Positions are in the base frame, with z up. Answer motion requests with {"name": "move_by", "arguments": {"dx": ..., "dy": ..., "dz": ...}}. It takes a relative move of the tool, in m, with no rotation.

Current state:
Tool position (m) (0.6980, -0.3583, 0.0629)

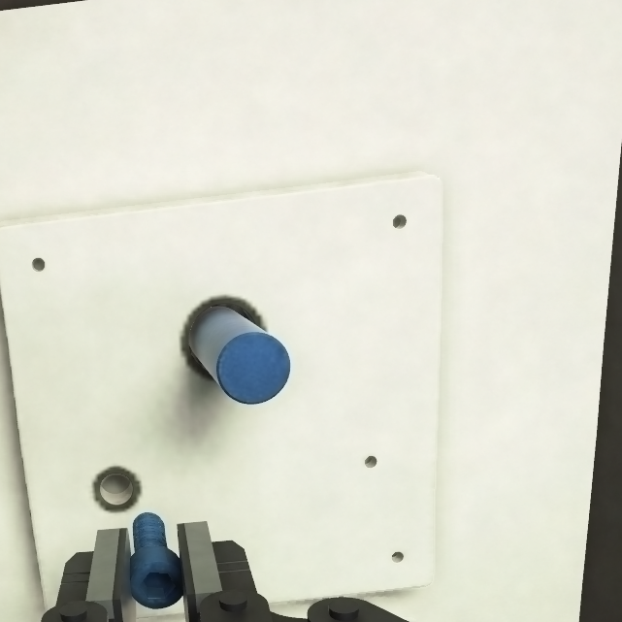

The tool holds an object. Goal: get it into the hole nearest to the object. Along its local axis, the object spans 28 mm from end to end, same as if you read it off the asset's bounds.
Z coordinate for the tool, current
0.0629

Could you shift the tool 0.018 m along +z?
{"name": "move_by", "arguments": {"dx": 0.0000, "dy": 0.0000, "dz": 0.0180}}
